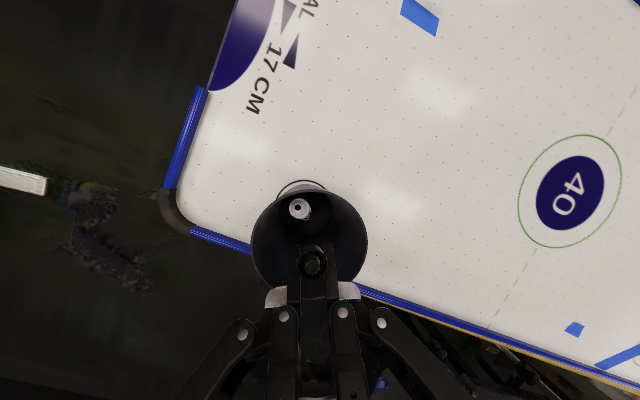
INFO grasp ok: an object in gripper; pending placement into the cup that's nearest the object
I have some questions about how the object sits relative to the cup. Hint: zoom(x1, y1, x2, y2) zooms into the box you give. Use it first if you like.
zoom(250, 160, 440, 350)
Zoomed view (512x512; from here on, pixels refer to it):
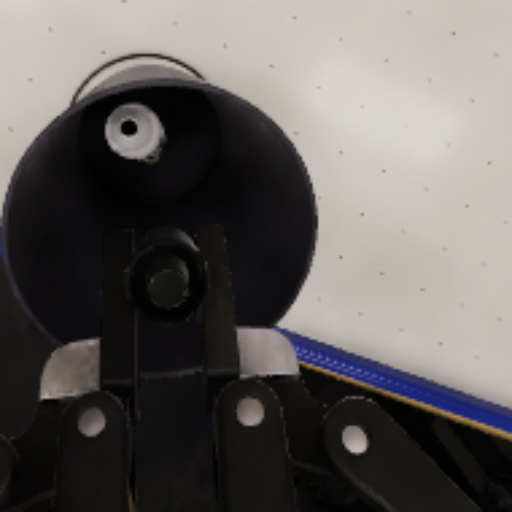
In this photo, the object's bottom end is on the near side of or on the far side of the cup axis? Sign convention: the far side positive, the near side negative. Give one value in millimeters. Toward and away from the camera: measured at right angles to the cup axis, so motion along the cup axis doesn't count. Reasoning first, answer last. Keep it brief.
Leading end at (165, 256), cup at (163, 236)
Gap along the axis ≈ 10.7 mm
Pushed straight in, it lands at (163, 239)
Its miss has a component of 2.8 px to the far side
Scale that way ≈ 3.37 px/mm
Offset = 2.8 / 3.37 = 0.8 mm
Answer: 0.8
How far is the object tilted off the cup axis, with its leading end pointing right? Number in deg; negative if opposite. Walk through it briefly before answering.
Leading end at (165, 256)
20 mm back along its center line: (167, 278)
If it were straight, that would be at (170, 296)
The difference has a component of 1.0 px left
At about 4.49 px/mm, that's 1.0 / 4.49 = 0.2 mm
Its back end leans asin(0.2 / 20) = 1° that way, so its leading end points right
Answer: 1
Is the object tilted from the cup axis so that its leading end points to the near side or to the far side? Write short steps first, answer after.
Leading end at (165, 256)
20 mm back along its center line: (167, 278)
If it were straight, that would be at (170, 296)
The difference has a component of 17.9 px to the near side
At about 4.1 px/mm, that's 17.9 / 4.1 = 4.4 mm
Its back end leans asin(4.4 / 20) = 13° that way, so its leading end points to the far side
Answer: far side
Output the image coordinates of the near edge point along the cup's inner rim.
(143, 86)
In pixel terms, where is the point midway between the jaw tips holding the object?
(164, 252)
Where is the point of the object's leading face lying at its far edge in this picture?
(169, 287)
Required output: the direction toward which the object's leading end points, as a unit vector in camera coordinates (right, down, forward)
[-0.06, 0.03, 1.00]
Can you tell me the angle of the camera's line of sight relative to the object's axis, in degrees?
13
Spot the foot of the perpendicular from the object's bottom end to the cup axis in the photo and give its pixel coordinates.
(165, 253)
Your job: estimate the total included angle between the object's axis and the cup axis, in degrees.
13
